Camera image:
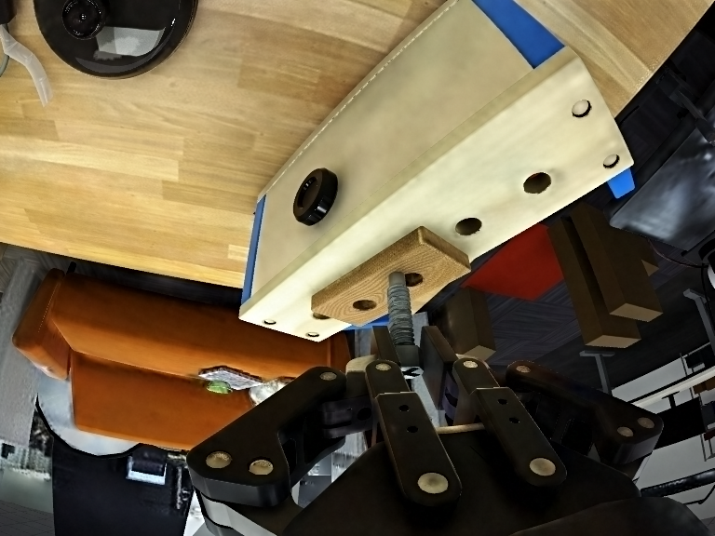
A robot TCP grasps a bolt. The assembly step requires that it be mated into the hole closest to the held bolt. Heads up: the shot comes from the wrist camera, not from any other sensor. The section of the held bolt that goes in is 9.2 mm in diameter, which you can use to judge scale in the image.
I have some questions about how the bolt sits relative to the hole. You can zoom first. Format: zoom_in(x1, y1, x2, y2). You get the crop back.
zoom_in(340, 250, 440, 350)
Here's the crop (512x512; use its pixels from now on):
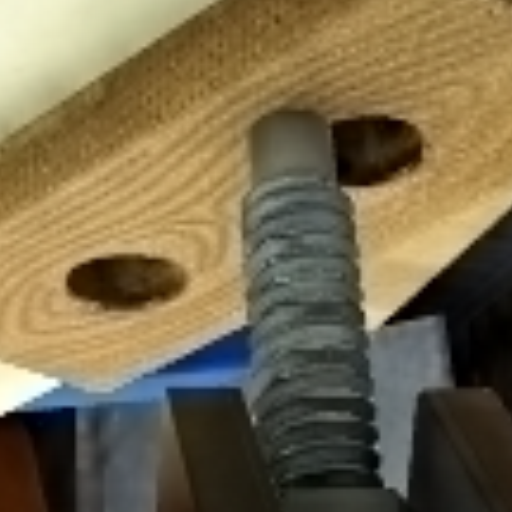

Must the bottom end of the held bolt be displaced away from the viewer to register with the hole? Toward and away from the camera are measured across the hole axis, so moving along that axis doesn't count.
Yes

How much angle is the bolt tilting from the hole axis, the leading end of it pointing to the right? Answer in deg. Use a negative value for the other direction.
0.1
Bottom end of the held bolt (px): (288, 129)
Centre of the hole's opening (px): (361, 152)
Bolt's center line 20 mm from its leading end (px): (305, 306)
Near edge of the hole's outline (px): (359, 119)
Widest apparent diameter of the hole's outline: 127 px
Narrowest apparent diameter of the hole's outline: 65 px
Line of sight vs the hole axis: 59.7 degrees
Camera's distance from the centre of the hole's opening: 19.5 cm

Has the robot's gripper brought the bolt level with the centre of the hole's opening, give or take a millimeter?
Yes
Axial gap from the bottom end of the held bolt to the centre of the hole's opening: 0.4 mm
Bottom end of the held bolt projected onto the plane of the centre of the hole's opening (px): (288, 126)
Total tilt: 2.7 degrees
